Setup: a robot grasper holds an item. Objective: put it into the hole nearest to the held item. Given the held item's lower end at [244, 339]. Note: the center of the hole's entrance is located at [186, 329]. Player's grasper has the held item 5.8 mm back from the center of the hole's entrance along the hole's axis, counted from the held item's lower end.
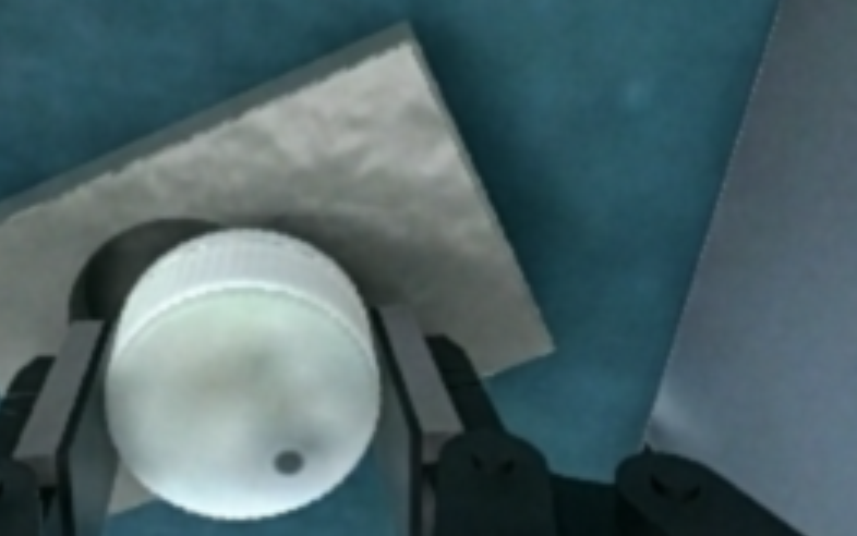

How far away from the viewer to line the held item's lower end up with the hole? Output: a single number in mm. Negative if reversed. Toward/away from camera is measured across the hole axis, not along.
4.5
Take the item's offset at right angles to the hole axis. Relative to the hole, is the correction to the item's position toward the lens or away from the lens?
Away from the lens
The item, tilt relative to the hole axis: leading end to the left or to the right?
Left
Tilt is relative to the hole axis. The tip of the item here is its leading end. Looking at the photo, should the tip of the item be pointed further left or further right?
It should be pointed further right.
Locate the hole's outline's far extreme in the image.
[162, 428]
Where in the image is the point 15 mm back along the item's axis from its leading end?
[243, 398]
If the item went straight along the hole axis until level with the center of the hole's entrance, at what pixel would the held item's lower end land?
[248, 320]
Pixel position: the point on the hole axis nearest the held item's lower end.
[180, 348]
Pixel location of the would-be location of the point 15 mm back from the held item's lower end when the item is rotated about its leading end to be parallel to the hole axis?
[233, 396]
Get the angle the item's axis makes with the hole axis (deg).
6°
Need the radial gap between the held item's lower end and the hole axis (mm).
10.8 mm
